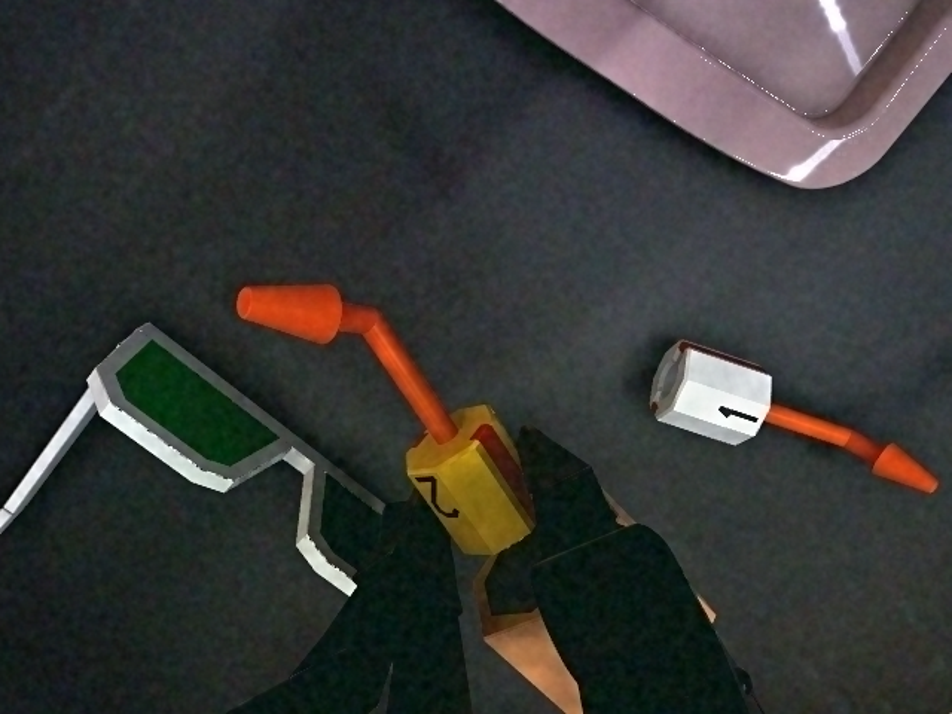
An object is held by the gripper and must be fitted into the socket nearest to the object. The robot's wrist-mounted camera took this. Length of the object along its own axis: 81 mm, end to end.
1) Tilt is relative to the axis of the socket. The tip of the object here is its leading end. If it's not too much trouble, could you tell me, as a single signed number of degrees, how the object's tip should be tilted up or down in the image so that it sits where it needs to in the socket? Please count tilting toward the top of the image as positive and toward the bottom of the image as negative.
+10°
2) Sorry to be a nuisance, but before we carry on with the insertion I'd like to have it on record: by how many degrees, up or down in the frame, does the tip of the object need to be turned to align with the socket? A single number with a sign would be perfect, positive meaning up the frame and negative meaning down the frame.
+10°
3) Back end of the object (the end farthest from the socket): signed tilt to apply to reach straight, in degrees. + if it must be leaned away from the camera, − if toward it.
7°
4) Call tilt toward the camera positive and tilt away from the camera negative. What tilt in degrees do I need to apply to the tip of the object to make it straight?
+7°
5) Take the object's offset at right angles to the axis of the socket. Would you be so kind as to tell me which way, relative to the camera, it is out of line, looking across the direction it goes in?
Toward the camera
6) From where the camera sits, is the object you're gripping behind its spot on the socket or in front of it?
In front
